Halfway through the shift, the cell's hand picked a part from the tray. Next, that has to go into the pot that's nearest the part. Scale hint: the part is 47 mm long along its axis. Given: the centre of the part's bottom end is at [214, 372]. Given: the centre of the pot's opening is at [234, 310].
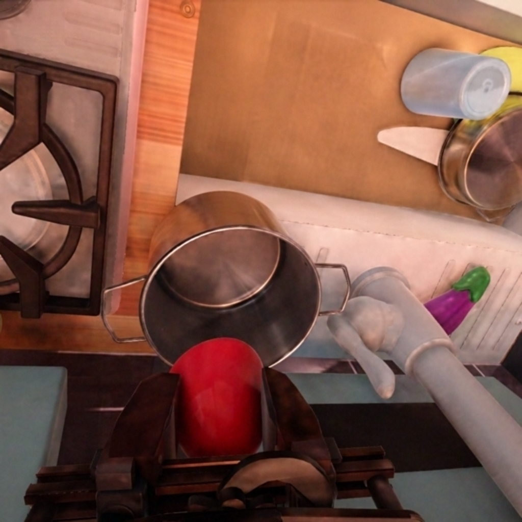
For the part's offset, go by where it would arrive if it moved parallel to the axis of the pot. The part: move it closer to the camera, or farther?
Closer

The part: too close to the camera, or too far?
Too far

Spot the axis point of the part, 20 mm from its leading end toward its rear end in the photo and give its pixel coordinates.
[219, 409]

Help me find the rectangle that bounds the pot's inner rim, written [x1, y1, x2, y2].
[144, 230, 317, 376]

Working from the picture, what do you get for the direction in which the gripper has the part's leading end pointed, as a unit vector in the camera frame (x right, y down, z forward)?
[-0.20, -0.48, 0.85]

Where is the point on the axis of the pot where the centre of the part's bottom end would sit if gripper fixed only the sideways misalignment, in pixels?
[246, 356]

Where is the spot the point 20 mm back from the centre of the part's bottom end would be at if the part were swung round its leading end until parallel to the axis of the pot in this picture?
[220, 408]
